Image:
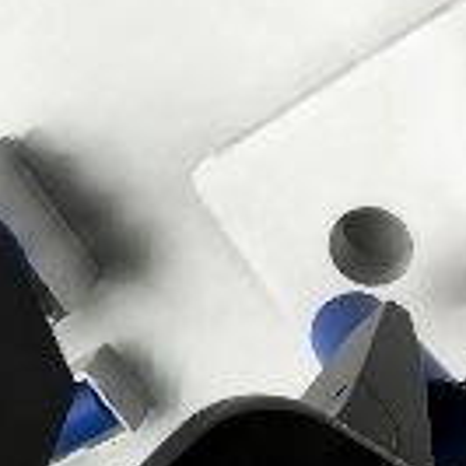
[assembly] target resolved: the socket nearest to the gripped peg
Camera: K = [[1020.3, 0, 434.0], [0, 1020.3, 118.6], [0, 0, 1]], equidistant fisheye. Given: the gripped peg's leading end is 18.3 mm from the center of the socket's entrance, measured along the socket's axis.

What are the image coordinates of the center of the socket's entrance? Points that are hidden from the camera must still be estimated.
(371, 247)
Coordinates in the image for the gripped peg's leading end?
(352, 333)
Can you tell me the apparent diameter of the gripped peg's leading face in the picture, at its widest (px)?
88 px
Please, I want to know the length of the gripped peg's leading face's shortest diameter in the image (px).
82 px
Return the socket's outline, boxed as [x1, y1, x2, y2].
[329, 207, 414, 286]
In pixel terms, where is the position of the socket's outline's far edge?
(358, 283)
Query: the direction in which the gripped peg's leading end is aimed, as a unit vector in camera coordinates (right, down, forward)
[-0.29, -0.09, 0.95]
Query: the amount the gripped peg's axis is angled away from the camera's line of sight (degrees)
21°
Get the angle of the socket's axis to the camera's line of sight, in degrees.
25°
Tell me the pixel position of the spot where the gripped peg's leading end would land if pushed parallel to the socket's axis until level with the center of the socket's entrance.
(367, 290)
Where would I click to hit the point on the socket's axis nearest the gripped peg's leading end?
(356, 287)
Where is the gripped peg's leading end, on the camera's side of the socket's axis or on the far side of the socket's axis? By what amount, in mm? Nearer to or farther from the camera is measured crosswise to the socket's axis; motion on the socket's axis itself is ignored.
far side, 9 mm
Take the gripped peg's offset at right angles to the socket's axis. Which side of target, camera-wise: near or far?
Far.
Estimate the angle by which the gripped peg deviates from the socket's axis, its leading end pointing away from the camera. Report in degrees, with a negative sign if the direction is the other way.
17
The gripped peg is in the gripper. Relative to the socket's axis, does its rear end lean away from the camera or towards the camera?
towards
